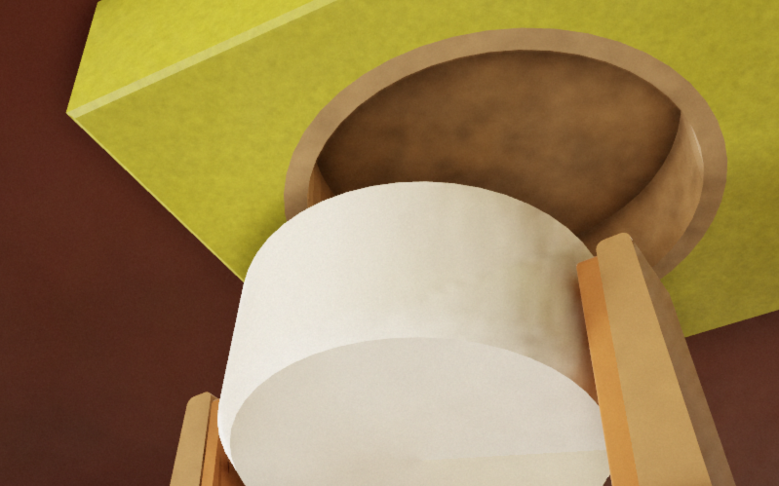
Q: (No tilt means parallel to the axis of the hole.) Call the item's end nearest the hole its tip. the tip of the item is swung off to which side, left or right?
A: right

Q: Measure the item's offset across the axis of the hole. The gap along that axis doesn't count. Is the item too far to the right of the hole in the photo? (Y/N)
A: N

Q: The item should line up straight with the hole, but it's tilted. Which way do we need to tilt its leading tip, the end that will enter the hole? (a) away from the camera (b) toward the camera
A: b

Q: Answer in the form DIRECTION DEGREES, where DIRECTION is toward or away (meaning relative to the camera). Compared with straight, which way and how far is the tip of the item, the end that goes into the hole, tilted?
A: away 5

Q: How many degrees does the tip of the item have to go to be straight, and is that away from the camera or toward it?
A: 5°, toward the camera

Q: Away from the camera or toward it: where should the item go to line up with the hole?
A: Toward it
